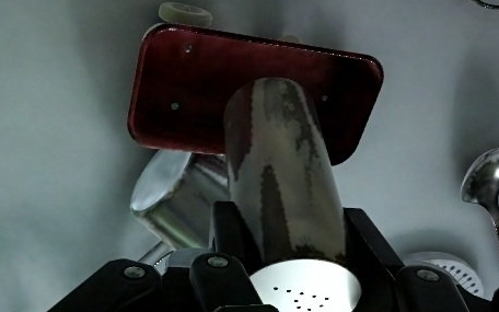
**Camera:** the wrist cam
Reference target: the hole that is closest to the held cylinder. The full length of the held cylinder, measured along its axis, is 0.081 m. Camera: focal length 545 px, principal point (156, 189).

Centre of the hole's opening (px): (258, 102)
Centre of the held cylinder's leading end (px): (268, 115)
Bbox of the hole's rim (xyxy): [128, 26, 387, 165]
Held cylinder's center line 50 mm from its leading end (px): (284, 212)
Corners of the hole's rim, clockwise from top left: (150, 26), (387, 63), (346, 165), (128, 142)
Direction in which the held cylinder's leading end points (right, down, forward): [0.05, -0.68, 0.73]
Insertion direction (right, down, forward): [-0.17, -0.50, 0.85]
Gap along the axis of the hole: 12.3 mm
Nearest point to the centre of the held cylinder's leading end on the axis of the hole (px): (269, 115)
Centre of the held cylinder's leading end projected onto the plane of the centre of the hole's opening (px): (257, 103)
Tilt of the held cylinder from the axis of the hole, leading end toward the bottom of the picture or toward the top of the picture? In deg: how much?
Up, 13 deg
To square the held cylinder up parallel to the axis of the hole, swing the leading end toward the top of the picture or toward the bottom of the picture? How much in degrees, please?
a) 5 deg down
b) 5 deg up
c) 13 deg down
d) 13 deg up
c
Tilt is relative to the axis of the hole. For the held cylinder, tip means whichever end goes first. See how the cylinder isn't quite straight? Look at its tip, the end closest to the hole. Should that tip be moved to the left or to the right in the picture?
Left
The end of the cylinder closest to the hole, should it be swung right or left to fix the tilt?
It should be swung left.
